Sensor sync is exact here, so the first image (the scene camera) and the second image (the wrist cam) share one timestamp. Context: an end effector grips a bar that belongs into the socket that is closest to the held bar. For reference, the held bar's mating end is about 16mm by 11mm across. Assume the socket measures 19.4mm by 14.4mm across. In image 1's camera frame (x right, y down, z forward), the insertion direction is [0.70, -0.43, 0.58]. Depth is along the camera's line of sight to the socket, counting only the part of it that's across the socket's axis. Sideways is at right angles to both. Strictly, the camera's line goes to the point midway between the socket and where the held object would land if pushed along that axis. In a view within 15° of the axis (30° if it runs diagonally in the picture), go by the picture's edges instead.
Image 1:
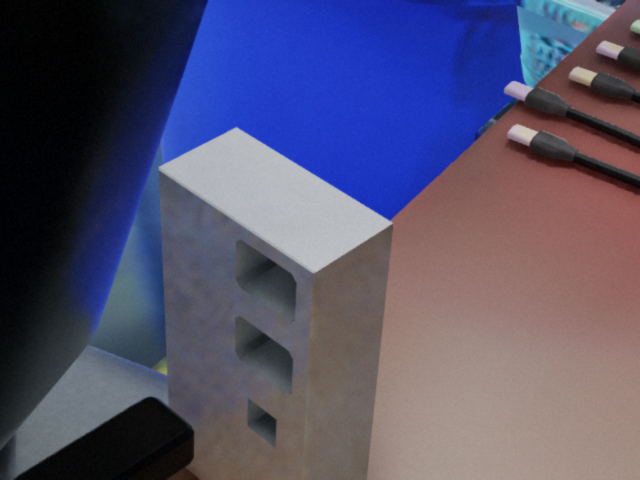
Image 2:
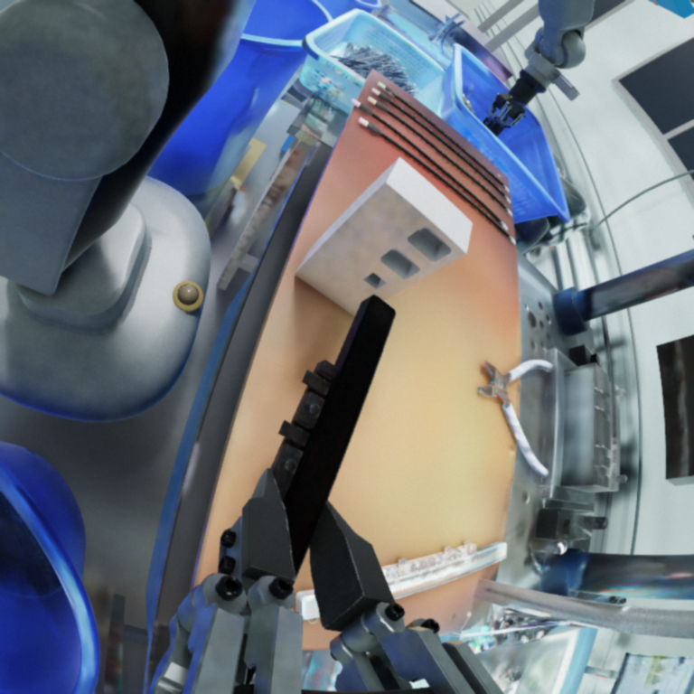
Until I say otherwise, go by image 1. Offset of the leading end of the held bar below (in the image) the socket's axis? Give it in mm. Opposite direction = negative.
2.1

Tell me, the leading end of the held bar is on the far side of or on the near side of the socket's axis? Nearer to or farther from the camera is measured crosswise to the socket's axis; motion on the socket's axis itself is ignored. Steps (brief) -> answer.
Image 1: leading end at [175, 425], socket at [263, 355]
Image 2: leading end at [380, 304], socket at [399, 264]
Let g be the gap along the axis, d the offset away from image 1's camera, and s the offset downward in image 1
s ≈ 2.1 mm
In image 1 it looks 25.1 mm out along the axis: 0.86 g + 0.51 d = 25.1
In image 2 it looks -2.0 mm across the axis (right is positive): -0.88 d + 0.48 s = -2.0
Solving: g = 27.2 mm, d = 3.4 mm
Answer: Far side

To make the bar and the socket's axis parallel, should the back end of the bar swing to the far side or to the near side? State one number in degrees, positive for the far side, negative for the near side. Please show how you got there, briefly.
If it were straight, the bar would be seen about 65° from end-on
It's seen about 64° from end-on
Its back end leans 65 - 64 = 1° to the near side, so its leading end points to the far side
Answer: 1

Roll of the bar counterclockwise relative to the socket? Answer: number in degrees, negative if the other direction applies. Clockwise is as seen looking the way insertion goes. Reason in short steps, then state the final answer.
Across its leading end, its midline runs from [153, 406] to [197, 444]
Matched to the socket, that would run from [153, 407] to [197, 443]
So it's rolled about 1° clockwise
Answer: -1
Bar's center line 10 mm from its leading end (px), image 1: [140, 447]
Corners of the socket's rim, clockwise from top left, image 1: [235, 312], [293, 354], [291, 398], [235, 356]
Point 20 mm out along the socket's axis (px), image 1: [199, 397]
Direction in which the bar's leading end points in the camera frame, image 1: [0.70, -0.41, 0.59]
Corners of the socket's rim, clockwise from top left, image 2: [378, 259], [394, 247], [421, 269], [404, 280]
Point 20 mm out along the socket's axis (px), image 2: [389, 291]
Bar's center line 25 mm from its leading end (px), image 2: [364, 345]
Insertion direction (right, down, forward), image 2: [0.35, -0.82, 0.46]
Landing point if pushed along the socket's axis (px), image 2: [394, 267]
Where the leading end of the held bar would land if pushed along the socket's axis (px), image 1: [262, 366]
